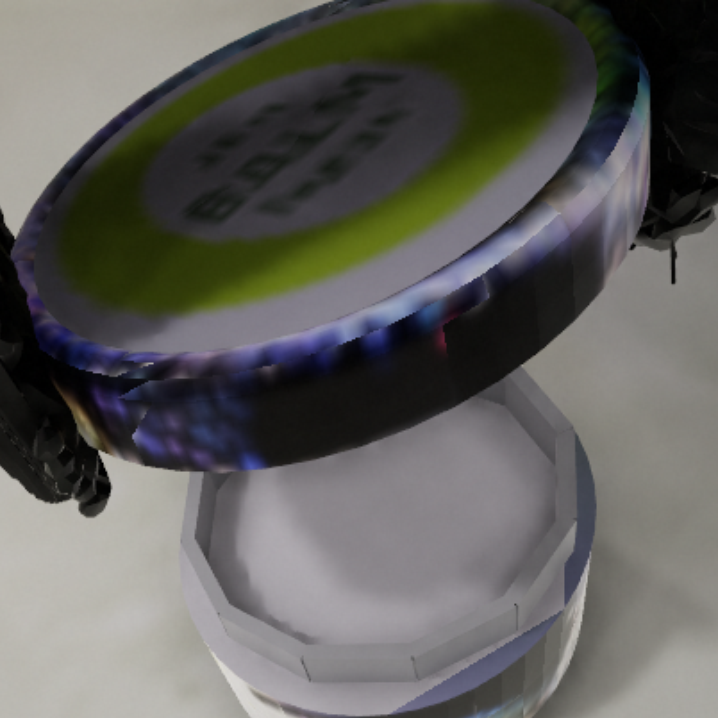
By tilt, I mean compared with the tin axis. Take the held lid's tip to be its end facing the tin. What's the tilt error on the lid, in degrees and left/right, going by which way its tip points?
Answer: 2° right
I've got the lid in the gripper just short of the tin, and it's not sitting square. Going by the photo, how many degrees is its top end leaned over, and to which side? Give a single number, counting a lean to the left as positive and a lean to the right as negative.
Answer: 2°
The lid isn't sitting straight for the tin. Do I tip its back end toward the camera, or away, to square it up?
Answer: Toward
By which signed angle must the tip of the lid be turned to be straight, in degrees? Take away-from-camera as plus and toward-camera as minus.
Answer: +11°
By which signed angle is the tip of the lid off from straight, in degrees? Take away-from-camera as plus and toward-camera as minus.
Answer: -11°
